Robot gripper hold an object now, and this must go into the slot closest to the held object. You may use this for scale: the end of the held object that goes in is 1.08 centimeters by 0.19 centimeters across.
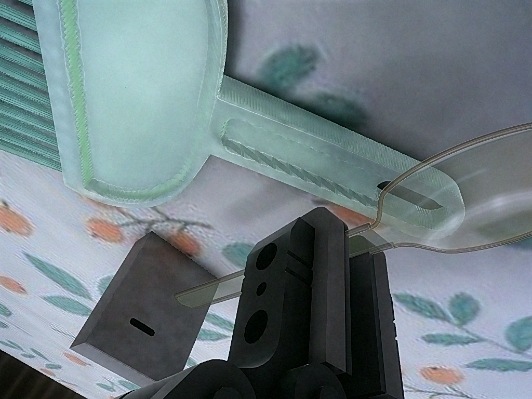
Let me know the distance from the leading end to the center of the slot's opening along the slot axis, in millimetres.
30.3
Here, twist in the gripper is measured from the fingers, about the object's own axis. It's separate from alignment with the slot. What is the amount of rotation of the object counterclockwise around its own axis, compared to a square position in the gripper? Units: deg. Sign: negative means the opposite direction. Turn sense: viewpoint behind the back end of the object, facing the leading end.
0
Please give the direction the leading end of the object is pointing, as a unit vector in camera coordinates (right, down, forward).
[-0.65, 0.35, 0.68]
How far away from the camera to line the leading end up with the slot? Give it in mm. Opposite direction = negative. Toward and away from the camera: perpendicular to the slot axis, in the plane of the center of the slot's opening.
-1.6
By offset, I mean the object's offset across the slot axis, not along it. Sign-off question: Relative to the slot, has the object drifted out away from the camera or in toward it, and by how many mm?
Out away from the camera, 1.6 mm
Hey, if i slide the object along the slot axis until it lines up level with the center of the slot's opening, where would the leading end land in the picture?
(143, 317)
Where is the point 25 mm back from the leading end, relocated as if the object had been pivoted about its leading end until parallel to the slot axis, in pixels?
(220, 287)
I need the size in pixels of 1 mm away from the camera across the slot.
2.4
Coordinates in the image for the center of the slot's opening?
(142, 327)
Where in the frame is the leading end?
(181, 303)
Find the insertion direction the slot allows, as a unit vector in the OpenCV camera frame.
[-0.65, 0.37, 0.67]
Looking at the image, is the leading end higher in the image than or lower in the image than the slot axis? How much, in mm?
3.4 mm higher
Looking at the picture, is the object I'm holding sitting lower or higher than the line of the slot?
higher
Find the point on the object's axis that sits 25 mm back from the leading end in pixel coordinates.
(220, 288)
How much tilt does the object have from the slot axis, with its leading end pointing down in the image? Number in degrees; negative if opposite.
-1
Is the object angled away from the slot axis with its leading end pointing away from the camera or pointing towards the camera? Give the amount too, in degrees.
0 deg
